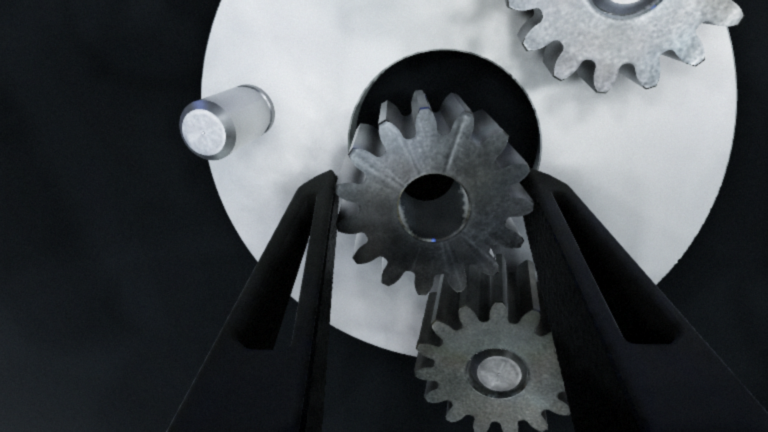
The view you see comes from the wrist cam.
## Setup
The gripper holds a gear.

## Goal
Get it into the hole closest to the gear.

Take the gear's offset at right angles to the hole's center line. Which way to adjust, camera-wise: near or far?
Near.
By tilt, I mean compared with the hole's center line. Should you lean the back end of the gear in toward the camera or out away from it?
away
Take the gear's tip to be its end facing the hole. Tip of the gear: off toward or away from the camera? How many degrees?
Away, 5°
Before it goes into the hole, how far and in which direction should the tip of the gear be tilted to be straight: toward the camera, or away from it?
5° toward the camera
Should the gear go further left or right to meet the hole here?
right
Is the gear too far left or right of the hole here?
left
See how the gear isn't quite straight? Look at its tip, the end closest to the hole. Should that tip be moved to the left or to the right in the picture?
Right
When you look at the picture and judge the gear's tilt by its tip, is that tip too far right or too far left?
The tip is too far left.
